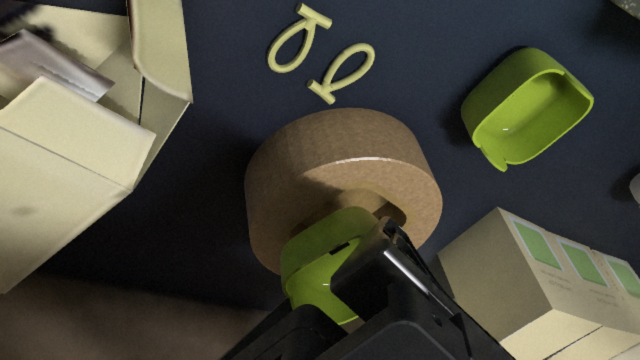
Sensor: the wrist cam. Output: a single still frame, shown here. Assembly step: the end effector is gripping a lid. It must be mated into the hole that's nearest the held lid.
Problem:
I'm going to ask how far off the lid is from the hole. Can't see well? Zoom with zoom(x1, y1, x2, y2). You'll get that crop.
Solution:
zoom(180, 90, 440, 350)
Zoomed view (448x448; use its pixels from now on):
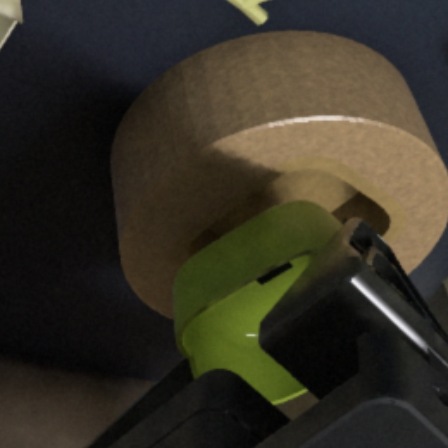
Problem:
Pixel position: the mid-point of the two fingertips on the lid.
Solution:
(286, 306)
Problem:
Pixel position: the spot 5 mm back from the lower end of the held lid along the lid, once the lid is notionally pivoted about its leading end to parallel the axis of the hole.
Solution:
(277, 284)
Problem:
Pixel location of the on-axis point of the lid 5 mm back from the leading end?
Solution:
(276, 282)
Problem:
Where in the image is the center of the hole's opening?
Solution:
(289, 239)
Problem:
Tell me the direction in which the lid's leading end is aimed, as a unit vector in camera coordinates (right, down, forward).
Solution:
[-0.16, -0.60, 0.79]
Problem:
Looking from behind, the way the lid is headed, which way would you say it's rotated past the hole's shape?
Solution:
Clockwise.
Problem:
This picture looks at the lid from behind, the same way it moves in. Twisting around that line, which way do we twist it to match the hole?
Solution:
Counterclockwise.
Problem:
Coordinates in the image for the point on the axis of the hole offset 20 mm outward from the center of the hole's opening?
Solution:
(307, 302)
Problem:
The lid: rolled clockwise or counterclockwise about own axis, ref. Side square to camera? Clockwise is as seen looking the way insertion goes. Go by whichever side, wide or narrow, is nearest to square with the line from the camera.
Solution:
counterclockwise
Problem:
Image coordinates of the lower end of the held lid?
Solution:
(272, 268)
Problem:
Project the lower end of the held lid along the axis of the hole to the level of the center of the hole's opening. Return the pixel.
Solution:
(262, 227)
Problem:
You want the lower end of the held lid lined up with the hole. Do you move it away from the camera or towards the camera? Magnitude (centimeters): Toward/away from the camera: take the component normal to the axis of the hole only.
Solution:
0.8 cm away
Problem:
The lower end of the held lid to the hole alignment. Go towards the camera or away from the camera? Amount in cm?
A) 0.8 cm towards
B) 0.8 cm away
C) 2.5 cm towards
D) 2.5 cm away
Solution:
B
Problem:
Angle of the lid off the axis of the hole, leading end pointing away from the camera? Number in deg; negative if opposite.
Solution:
10
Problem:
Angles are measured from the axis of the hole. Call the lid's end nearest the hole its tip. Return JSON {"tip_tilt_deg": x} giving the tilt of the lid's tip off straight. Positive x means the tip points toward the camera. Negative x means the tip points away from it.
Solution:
{"tip_tilt_deg": -10}
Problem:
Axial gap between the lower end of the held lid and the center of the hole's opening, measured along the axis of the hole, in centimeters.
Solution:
1.3 cm
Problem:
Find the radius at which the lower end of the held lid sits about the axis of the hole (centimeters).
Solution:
1.0
